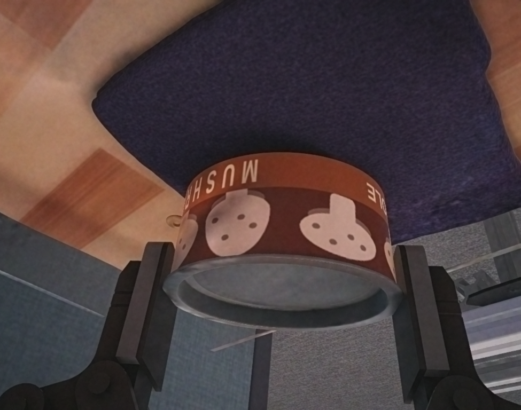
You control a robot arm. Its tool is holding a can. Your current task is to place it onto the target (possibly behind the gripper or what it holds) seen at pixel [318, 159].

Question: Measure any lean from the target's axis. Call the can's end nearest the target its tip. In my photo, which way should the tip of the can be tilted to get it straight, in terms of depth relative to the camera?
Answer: Away from the camera
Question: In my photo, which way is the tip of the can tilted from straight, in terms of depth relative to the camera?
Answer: Toward the camera
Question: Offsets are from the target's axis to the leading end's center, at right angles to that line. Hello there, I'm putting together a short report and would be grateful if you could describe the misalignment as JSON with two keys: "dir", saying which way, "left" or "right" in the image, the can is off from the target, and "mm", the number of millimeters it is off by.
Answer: {"dir": "left", "mm": 10}
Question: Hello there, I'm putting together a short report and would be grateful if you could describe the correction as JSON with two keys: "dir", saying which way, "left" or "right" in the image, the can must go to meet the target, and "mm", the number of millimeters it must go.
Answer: {"dir": "right", "mm": 10}
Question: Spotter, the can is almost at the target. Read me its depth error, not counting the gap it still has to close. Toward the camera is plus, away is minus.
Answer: -12 mm
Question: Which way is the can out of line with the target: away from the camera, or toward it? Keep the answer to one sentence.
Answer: It is out of line away from the camera.
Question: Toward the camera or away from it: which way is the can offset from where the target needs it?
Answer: Away
